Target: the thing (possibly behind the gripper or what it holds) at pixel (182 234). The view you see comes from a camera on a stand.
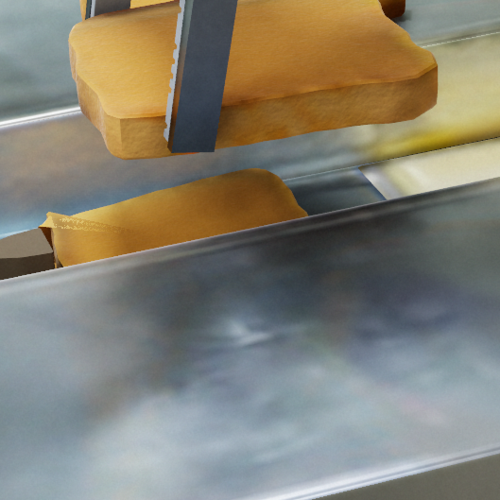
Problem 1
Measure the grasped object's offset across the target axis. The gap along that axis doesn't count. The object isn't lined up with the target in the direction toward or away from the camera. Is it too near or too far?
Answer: Too far
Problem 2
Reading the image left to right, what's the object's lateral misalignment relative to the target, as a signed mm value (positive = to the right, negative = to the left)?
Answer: +20 mm
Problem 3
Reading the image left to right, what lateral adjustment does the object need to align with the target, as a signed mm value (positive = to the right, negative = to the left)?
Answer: -20 mm
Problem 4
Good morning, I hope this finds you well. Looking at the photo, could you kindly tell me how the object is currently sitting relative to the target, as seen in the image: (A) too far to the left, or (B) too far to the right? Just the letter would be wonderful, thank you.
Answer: B
